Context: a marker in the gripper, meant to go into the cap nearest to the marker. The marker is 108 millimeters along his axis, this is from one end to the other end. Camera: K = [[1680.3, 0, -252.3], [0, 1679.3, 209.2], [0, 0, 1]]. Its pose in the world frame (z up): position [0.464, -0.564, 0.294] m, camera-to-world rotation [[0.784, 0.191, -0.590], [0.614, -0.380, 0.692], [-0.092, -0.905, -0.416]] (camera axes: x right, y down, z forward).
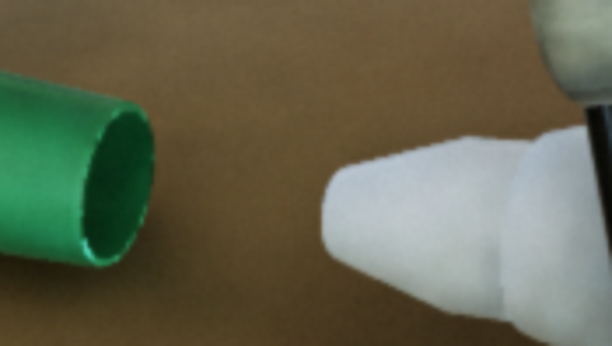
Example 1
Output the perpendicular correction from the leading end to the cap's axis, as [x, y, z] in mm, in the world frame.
[0.0, 2.5, -2.9]
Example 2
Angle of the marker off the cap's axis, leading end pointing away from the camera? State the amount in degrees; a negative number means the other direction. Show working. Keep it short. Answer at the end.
If it were straight, the marker would be seen about 73° from end-on
It's seen about 64° from end-on
Its tail end leans 73 - 64 = 9° closer to the camera, so its leading end points farther from the camera
Final answer: +9
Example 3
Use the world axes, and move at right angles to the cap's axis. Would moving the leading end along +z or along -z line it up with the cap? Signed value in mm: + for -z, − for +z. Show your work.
Move down in the image ≈ 1.5 mm, along [0.00, -0.45, -0.89]
Move farther from the camera ≈ 3.6 mm, along [0.00, 0.89, -0.45]
z: 1.5 × -0.89 + 3.6 × -0.45 = -3.0 mm
Final answer: +3.0
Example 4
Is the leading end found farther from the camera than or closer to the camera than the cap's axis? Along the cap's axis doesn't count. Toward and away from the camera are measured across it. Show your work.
Leading end at x=344, y=212, cap at x=118, y=185
Gap along the axis ≈ 22.6 mm
Pushed straight in, it lands at x=105, y=167
Its miss has a component of 16.1 px closer to the camera
Scale that way ≈ 4.48 px/mm
Offset = 16.1 / 4.48 = 3.6 mm
Final answer: closer
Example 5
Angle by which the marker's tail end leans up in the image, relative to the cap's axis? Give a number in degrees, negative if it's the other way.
+4
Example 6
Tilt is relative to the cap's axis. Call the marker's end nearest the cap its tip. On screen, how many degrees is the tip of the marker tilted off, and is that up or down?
4°, down
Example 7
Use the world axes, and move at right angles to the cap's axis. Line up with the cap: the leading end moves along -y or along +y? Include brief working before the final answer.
Move down in the image ≈ 1.5 mm, along [0.00, -0.45, -0.89]
Move farther from the camera ≈ 3.6 mm, along [0.00, 0.89, -0.45]
y: 1.5 × -0.45 + 3.6 × 0.89 = 2.5 mm
Final answer: +y
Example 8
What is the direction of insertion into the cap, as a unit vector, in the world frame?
[-1.00, 0.00, 0.00]
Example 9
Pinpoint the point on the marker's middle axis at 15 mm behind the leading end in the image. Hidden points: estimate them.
x=522, y=231
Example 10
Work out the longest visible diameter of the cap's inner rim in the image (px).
152 px
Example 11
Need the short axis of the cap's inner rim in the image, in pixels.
64 px
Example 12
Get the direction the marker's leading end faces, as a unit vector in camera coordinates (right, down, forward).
[-0.69, -0.10, 0.71]
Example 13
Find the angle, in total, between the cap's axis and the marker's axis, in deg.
10°
